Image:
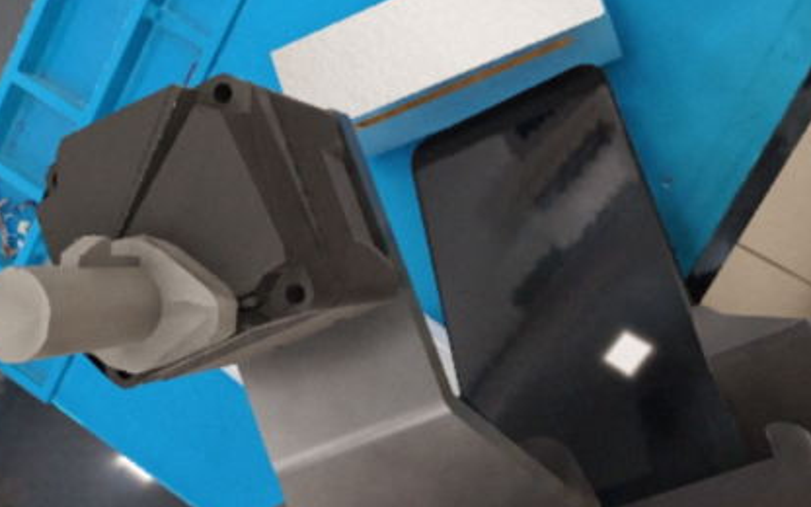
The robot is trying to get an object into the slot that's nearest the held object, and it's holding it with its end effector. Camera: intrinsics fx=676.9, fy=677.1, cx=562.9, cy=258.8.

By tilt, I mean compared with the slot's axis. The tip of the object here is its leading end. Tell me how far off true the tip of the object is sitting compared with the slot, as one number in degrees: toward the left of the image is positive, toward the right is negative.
-3°

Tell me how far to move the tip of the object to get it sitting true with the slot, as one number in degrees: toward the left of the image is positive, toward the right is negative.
3°

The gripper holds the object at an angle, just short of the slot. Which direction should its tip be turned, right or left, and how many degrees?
Left, 3 degrees

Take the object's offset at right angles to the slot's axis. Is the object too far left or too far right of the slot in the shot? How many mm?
Right, 12.6 mm

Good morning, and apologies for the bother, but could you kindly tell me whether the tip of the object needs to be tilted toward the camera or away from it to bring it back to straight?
Toward

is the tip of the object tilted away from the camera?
yes

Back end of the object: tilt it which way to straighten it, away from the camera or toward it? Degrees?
Away from the camera, 21°

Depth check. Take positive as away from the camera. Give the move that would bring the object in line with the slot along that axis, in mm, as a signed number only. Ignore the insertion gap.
-6.7

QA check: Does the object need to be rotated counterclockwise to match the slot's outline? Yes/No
No

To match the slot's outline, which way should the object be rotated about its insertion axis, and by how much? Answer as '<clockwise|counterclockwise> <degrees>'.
clockwise 2
